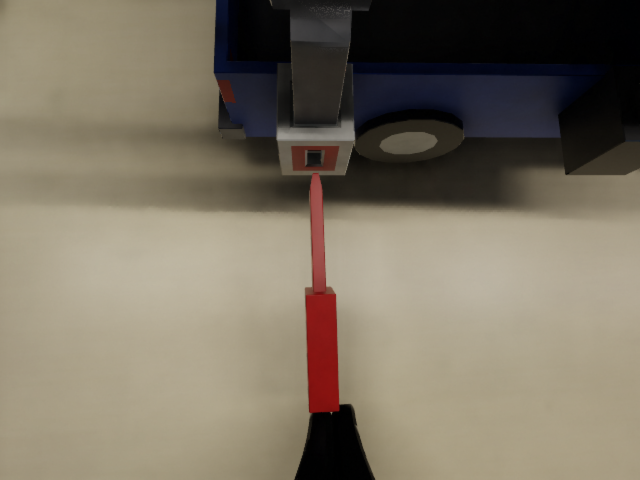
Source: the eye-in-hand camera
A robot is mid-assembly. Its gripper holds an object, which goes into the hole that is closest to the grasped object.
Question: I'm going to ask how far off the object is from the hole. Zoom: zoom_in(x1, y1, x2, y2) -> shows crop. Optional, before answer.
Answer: zoom_in(240, 130, 410, 300)
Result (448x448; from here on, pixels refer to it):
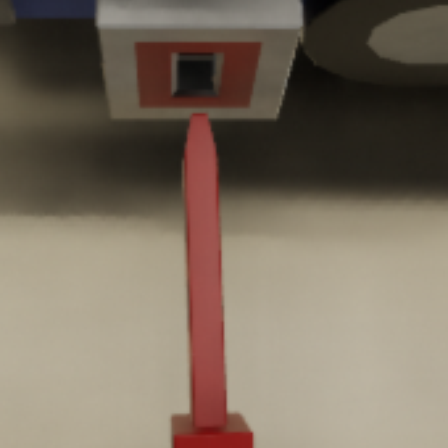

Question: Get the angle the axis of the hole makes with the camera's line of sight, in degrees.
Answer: 70

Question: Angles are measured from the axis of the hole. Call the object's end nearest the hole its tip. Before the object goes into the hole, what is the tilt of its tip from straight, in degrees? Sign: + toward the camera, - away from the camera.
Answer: +11°

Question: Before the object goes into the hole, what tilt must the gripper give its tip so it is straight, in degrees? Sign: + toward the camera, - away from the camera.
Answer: -11°

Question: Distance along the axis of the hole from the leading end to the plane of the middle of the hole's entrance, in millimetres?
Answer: 3.1 mm

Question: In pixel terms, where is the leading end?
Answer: [198, 116]

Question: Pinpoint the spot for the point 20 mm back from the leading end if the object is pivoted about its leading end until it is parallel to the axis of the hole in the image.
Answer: [198, 276]

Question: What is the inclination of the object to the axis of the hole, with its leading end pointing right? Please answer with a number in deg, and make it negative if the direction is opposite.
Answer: -1

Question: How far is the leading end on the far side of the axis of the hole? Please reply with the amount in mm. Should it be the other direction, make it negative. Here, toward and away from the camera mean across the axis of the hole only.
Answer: 5.4

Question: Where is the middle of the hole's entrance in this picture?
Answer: [196, 75]

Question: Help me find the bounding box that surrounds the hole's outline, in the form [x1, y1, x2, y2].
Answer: [174, 54, 220, 95]

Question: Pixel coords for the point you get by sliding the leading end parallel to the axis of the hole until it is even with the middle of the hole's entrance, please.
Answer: [198, 91]

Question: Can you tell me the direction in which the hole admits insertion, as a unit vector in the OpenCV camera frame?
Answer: [-0.01, -0.98, 0.17]

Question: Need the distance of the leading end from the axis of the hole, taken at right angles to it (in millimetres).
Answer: 5.4
